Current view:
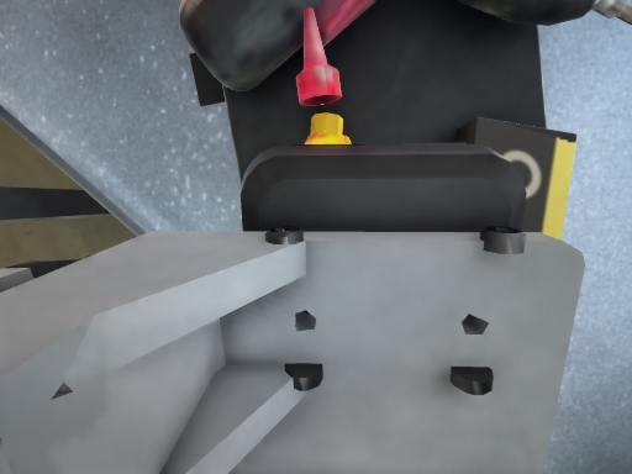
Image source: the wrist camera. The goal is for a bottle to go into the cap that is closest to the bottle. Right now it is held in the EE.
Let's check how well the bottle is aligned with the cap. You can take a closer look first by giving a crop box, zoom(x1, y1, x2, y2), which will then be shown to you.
zoom(260, 50, 390, 180)
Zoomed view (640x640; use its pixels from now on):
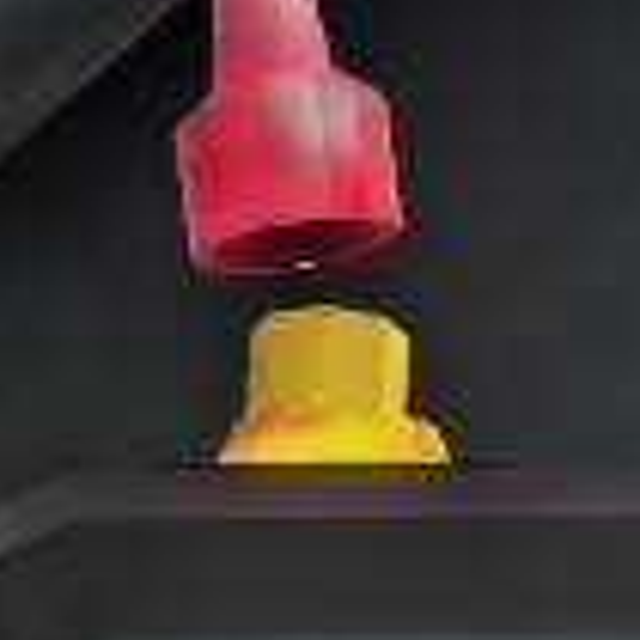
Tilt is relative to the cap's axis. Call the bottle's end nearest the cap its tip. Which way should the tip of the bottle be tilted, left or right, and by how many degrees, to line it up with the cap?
Left, 9.6 degrees
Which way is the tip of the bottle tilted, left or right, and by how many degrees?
Right, 9.6 degrees
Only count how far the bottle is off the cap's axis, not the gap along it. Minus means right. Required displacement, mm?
2.2 mm
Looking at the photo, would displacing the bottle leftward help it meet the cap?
Yes
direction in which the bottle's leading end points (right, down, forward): [0.05, -1.00, -0.01]
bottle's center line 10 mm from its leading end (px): (324, 439)
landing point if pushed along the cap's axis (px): (319, 248)
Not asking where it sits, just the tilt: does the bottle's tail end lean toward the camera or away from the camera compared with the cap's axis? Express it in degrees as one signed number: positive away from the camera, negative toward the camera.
-11.1
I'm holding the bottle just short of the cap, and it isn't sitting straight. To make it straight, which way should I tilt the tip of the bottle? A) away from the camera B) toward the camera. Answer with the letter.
B
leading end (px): (329, 336)
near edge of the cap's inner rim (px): (292, 222)
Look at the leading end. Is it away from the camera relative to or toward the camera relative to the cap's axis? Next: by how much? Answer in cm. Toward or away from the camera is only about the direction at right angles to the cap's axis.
Unclear from this view: probably between 0.10 cm toward and 1.00 cm away. A closer look or another angle would help.
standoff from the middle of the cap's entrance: 0.82 cm
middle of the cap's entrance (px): (296, 243)
